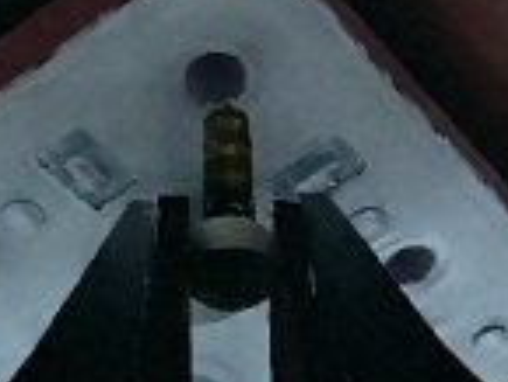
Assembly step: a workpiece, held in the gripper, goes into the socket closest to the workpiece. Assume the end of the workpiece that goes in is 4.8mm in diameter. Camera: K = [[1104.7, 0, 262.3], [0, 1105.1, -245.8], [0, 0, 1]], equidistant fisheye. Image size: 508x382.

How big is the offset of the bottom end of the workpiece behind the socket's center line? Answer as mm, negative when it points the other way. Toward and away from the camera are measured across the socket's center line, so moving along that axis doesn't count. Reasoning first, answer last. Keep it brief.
Leading end at (225, 116), socket at (214, 79)
Gap along the axis ≈ 3.3 mm
Pushed straight in, it lands at (221, 99)
Its miss has a component of 21.0 px away from the viewer
Scale that way ≈ 7.63 px/mm
Offset = 21.0 / 7.63 = 2.8 mm
So: 2.8
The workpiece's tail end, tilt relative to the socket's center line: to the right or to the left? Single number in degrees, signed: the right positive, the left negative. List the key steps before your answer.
Leading end at (225, 116)
20 mm back along its center line: (229, 246)
If it were straight, that would be at (254, 242)
The difference has a component of 24.7 px to the left
At about 11.19 px/mm, that's 24.7 / 11.19 = 2.2 mm
Its tail end leans asin(2.2 / 20) = 6° that way, so its leading end points to the right
So: -6
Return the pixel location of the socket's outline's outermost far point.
(220, 104)
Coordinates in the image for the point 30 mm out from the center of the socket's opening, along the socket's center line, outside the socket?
(258, 272)
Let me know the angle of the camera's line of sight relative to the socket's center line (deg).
34
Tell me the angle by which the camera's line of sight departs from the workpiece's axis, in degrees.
36
